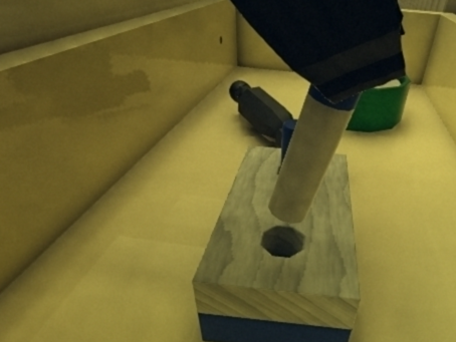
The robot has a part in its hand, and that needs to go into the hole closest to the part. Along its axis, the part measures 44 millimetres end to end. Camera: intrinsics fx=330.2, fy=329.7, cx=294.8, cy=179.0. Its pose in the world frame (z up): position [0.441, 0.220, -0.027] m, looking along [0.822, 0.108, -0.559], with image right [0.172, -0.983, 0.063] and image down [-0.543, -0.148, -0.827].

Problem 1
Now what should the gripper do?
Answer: Tilt the part's tail end 14° left, pivoting on its bottom. Move the part 0.5 mm left and 2.6 mm away from the camera. Then guide it straight in.
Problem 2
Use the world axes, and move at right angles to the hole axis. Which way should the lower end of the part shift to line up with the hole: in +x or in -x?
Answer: +x
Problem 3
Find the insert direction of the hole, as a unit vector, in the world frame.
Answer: [0.00, 0.00, -1.00]
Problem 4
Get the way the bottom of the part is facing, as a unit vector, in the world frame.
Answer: [-0.04, 0.24, -0.97]
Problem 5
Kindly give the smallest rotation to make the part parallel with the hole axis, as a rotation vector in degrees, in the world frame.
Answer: [-14, -2, 0]
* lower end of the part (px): (287, 210)
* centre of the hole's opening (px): (283, 240)
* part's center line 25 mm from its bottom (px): (327, 109)
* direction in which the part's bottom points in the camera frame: [-0.30, 0.79, 0.54]
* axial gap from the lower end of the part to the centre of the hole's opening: 11.7 mm
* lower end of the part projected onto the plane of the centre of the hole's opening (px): (284, 247)
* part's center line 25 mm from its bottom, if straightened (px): (294, 102)
